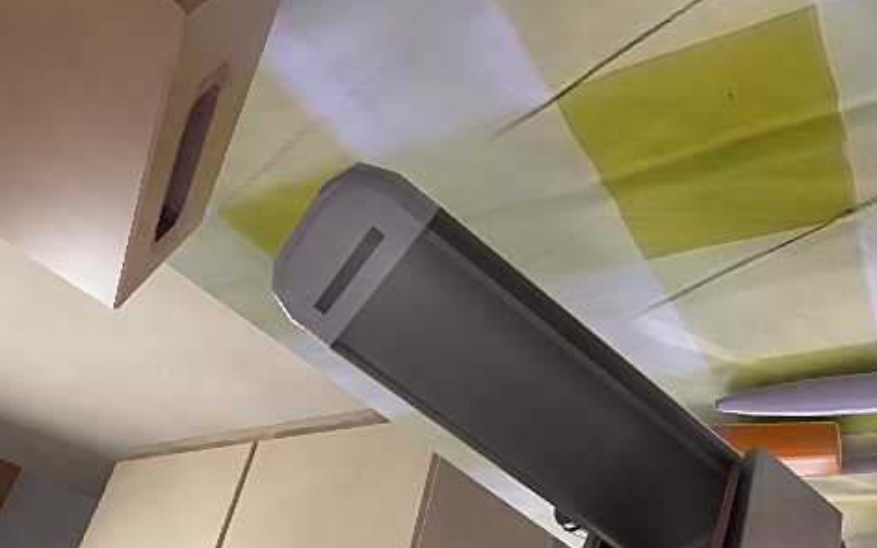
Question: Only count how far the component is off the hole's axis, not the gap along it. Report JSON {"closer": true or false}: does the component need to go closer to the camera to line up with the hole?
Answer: {"closer": true}

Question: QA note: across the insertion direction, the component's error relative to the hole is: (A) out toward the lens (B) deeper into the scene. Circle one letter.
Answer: B

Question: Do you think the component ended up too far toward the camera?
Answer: No

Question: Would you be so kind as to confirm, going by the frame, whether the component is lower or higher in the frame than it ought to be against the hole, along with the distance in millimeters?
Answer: Higher, 4 mm
